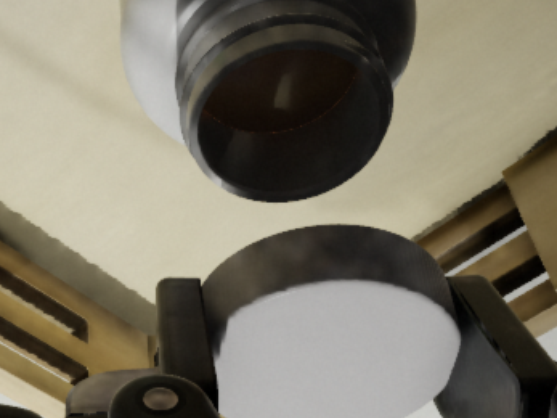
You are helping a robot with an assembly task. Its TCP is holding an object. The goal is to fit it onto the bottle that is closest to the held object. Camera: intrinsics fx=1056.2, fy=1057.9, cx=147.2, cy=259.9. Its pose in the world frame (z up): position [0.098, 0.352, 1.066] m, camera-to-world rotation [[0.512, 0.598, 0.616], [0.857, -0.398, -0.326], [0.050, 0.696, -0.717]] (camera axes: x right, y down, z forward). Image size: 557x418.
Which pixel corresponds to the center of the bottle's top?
[289, 127]
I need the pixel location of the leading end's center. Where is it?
[318, 312]
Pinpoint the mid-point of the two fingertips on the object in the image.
[316, 328]
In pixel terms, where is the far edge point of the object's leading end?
[336, 384]
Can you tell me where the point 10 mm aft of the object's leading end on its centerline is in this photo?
[327, 363]
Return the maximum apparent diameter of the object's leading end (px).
259
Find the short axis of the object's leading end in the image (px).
161
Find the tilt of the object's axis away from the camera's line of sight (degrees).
51
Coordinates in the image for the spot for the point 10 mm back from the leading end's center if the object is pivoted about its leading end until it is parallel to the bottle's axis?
[329, 360]
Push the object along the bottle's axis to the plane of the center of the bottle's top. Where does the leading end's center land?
[288, 179]
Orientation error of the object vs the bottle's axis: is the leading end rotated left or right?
right
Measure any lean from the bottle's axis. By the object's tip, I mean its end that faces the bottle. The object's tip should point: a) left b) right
a
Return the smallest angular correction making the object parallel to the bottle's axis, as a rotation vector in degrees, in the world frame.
[-3, -2, 0]
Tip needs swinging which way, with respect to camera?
Away from the camera.
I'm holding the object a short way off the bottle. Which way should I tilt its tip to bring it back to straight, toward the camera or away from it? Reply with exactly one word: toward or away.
away
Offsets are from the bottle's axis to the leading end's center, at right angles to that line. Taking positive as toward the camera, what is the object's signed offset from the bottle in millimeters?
-11.6 mm
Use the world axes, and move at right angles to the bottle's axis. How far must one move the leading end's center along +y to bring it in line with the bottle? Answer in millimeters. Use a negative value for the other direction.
5.1
